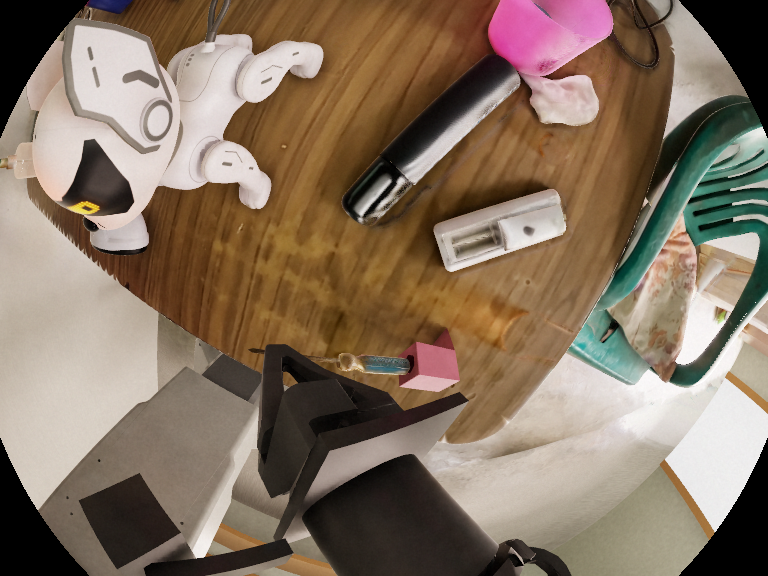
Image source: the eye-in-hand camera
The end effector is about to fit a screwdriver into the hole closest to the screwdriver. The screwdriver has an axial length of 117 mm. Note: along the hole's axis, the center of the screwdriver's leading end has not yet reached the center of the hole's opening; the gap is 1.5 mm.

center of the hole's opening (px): (408, 364)
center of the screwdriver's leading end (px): (407, 366)
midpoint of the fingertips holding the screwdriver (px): (277, 348)
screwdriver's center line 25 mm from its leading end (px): (378, 364)
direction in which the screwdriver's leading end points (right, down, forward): [0.85, 0.20, 0.49]
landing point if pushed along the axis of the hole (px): (408, 366)
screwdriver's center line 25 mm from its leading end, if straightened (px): (377, 360)
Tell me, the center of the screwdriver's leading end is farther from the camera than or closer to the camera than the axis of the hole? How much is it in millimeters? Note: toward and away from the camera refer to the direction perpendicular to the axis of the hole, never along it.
0.4 mm closer
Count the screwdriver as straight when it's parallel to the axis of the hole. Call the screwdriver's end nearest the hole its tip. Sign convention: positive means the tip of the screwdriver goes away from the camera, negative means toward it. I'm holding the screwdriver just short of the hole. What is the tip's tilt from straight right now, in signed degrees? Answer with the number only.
6.1
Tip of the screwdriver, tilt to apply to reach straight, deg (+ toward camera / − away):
6.1°
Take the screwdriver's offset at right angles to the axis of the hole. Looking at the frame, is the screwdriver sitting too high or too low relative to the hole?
Too low
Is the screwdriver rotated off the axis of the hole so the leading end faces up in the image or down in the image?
up
